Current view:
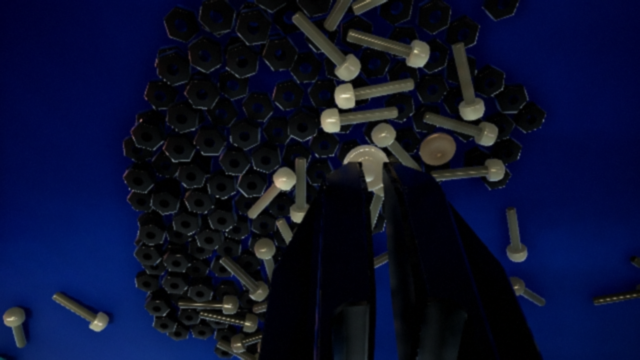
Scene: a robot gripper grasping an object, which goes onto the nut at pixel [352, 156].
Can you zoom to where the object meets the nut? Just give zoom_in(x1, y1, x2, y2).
zoom_in(280, 70, 420, 210)
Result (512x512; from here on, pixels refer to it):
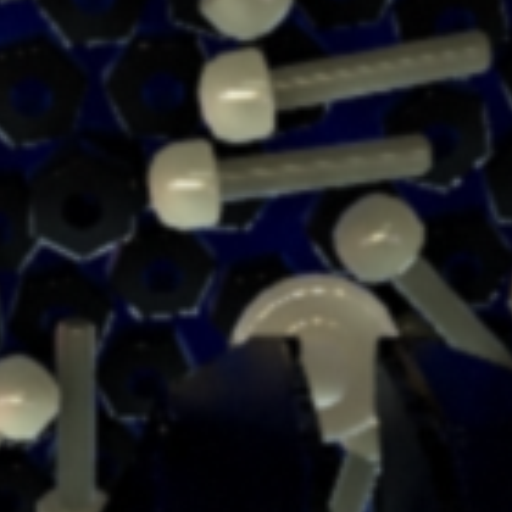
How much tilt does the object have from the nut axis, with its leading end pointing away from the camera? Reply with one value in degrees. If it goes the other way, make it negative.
13
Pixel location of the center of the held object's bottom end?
[314, 355]
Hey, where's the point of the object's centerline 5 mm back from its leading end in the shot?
[320, 379]
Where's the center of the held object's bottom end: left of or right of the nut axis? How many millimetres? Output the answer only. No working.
right, 2.9 mm
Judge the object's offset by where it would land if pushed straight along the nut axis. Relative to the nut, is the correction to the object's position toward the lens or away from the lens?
Away from the lens
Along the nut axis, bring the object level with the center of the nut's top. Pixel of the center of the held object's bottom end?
[289, 256]
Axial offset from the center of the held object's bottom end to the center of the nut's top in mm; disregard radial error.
15.1 mm
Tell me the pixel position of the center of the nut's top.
[264, 315]
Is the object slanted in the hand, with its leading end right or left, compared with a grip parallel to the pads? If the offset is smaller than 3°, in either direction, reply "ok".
ok
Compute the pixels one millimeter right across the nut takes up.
12.9
